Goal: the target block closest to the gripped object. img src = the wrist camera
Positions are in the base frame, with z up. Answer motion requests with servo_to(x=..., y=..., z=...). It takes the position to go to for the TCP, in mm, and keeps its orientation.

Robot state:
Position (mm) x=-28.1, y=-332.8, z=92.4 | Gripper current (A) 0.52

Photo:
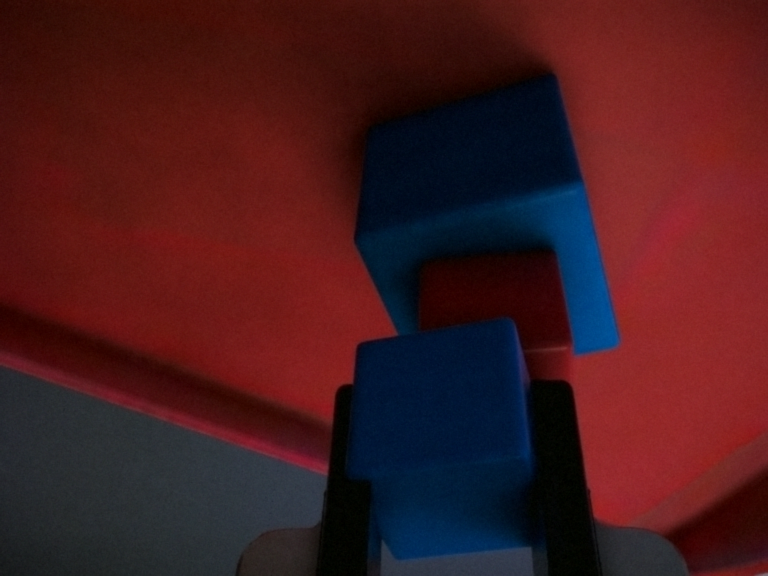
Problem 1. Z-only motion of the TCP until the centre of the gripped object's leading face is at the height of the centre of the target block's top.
servo_to(x=-28.1, y=-332.8, z=90.8)
